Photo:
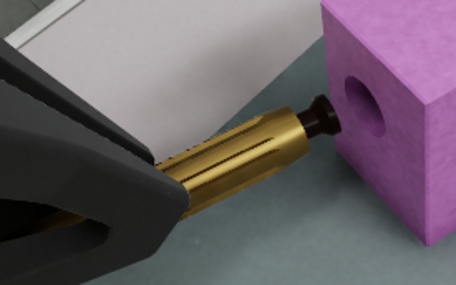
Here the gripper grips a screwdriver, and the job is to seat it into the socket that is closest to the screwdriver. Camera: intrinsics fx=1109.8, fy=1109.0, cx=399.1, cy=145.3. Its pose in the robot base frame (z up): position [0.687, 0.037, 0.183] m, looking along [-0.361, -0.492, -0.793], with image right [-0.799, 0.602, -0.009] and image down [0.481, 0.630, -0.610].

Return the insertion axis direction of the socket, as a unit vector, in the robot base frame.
[-1.00, 0.00, 0.00]
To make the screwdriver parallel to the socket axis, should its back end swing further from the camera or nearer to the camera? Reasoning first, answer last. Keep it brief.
If it were straight, the screwdriver would be seen about 71° from end-on
It's seen about 77° from end-on
Its back end leans 77 - 71 = 6° further from the camera, so its leading end points nearer to the camera
Answer: nearer
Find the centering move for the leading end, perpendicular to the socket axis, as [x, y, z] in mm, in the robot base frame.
[0.0, 1.6, -1.3]
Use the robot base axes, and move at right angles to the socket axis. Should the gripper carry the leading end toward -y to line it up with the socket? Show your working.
Move toward the bottom of the picture ≈ 2.0 mm, along [0.00, 0.82, -0.57]
Move further from the camera ≈ 0.2 mm, along [0.00, -0.57, -0.82]
y: 2.0 × 0.82 + 0.2 × -0.57 = 1.5 mm
Answer: no
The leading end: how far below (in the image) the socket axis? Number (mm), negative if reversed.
-2.0
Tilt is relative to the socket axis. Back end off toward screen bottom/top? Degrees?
Toward screen top, 4°
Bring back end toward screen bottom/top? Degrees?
Toward screen bottom, 4°
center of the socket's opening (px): (364,106)
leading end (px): (331,112)
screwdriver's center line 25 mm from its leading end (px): (206,173)
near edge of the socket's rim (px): (375,100)
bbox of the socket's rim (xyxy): [344, 75, 385, 137]
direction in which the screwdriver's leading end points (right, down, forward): [0.86, -0.44, 0.27]
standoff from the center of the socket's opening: 6.1 mm
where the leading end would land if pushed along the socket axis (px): (359,96)
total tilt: 7°
